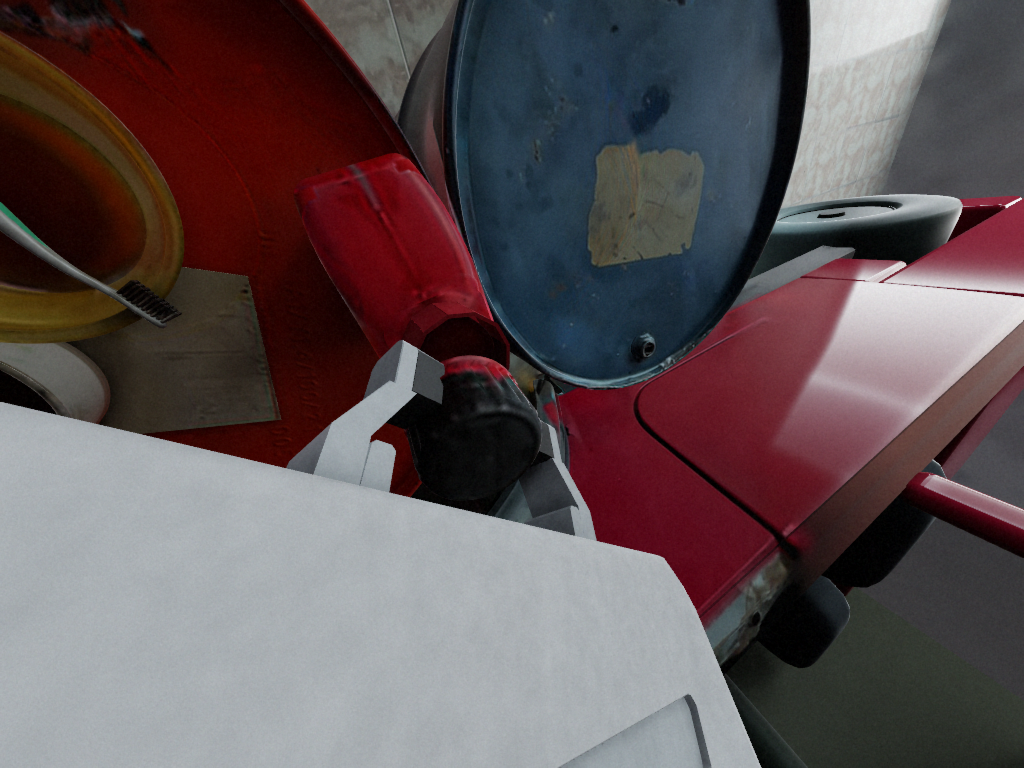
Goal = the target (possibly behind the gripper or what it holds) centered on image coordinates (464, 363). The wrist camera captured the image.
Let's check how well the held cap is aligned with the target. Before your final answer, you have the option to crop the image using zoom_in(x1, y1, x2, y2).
zoom_in(260, 260, 580, 580)
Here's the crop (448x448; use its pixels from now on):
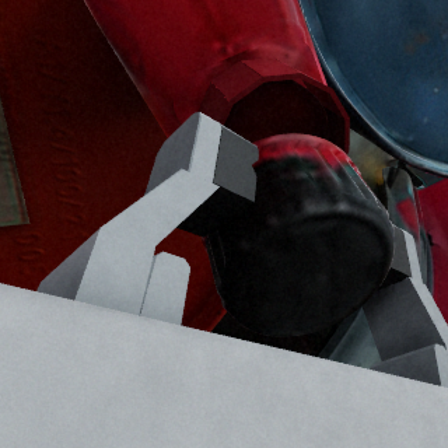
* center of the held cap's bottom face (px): [284, 209]
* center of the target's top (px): [286, 145]
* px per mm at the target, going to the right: 3.6
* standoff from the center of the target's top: 4.6 mm
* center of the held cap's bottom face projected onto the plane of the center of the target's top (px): [279, 201]
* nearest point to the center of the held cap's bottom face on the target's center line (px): [292, 151]

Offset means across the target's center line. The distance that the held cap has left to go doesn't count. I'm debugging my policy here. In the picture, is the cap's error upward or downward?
Downward

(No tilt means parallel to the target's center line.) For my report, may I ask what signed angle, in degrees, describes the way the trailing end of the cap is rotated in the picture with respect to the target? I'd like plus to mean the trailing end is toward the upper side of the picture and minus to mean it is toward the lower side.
-5°

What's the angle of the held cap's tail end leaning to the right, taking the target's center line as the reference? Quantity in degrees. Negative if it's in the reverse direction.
-4

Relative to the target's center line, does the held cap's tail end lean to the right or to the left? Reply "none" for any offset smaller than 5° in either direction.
none
